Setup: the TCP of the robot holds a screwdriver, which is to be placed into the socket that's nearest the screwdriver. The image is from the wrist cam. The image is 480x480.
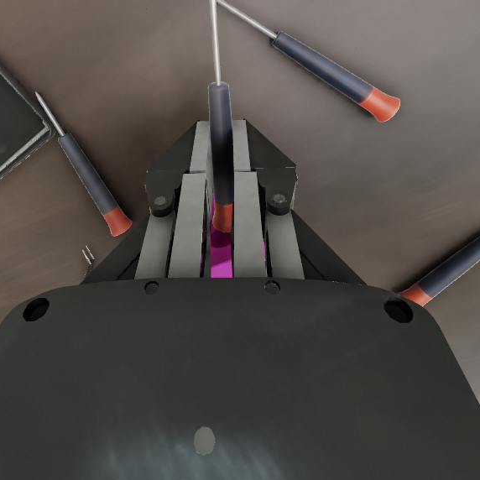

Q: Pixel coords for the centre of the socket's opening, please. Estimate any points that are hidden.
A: [224, 235]
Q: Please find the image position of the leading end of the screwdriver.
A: [227, 221]
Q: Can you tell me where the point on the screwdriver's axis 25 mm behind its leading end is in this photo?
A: [225, 186]
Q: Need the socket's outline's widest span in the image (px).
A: 34
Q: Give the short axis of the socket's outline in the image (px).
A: 19
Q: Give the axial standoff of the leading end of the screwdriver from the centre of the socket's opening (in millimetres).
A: 3.2
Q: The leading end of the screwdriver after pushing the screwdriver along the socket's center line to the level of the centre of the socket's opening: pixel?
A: [229, 226]
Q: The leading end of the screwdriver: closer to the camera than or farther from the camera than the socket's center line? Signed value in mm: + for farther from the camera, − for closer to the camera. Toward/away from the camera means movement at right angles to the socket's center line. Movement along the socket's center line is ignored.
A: 5.6
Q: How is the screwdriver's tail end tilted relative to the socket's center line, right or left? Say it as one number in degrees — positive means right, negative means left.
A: 15
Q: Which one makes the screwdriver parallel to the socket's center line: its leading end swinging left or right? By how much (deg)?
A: 15 deg right
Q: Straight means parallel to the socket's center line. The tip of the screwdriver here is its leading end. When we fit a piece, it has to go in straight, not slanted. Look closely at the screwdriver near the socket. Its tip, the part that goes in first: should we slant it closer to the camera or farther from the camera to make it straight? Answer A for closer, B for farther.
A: A
